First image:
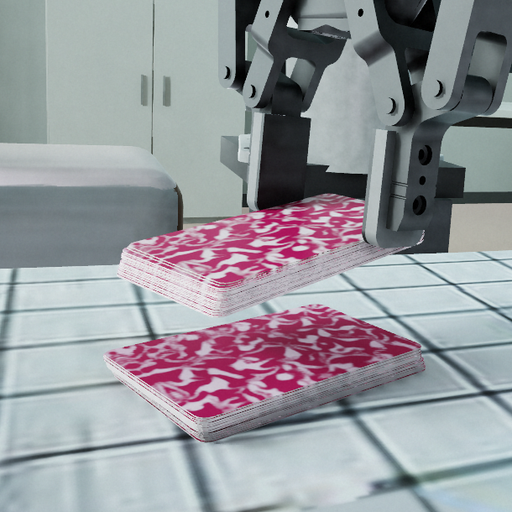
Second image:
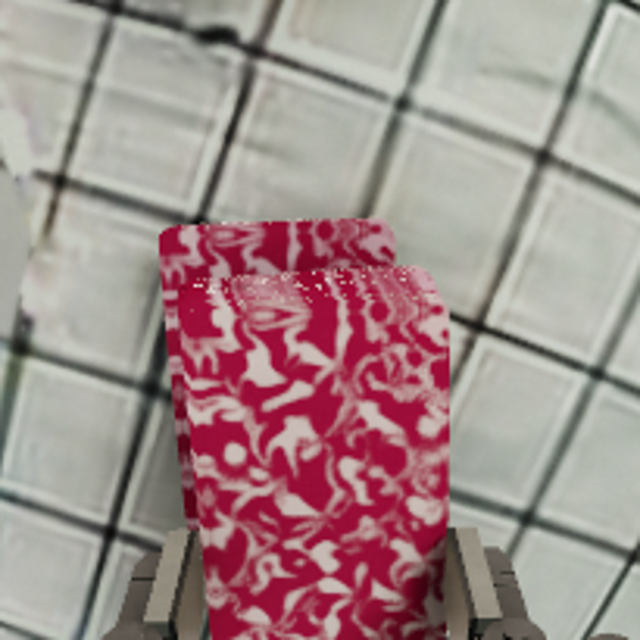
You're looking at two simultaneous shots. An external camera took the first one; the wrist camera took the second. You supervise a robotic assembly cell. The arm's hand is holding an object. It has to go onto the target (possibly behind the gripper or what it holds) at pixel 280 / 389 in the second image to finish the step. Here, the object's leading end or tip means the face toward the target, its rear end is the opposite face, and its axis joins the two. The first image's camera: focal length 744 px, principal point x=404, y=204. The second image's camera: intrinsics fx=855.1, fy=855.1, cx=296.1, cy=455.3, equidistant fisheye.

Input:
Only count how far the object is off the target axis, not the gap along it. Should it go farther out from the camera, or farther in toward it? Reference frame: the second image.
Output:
Farther in toward the camera, 6.9 mm.

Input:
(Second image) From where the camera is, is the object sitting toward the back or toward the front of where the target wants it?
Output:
back

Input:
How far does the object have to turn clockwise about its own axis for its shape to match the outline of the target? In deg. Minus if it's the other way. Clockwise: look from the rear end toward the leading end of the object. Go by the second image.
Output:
+1

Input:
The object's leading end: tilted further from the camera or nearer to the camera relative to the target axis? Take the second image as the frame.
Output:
Further

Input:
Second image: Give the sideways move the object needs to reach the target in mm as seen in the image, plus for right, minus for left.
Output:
-10.4 mm

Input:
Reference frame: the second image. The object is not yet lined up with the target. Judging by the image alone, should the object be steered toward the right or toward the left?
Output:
Toward the left
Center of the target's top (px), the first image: x=271, y=348
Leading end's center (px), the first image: x=278, y=256
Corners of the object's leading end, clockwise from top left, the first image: x=112, y=274, x=318, y=214, x=428, y=240, x=217, y=320
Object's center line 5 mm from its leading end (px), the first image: x=277, y=242
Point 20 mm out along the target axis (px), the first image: x=274, y=290
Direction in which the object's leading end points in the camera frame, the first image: [0.03, 0.97, 0.26]
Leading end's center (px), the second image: x=315, y=460
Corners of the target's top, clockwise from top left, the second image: x=154, y=227, x=389, y=216, x=393, y=534, x=187, y=539
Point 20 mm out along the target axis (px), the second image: x=276, y=416
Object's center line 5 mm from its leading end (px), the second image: x=315, y=466
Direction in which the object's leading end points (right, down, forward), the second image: [0.03, -0.28, 0.96]
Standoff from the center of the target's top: 27.9 mm
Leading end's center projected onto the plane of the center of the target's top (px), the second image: x=317, y=417
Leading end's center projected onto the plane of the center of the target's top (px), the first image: x=274, y=335

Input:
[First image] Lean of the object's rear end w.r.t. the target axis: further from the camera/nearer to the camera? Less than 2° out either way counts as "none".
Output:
Nearer

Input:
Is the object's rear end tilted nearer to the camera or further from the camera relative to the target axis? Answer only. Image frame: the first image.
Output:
Nearer
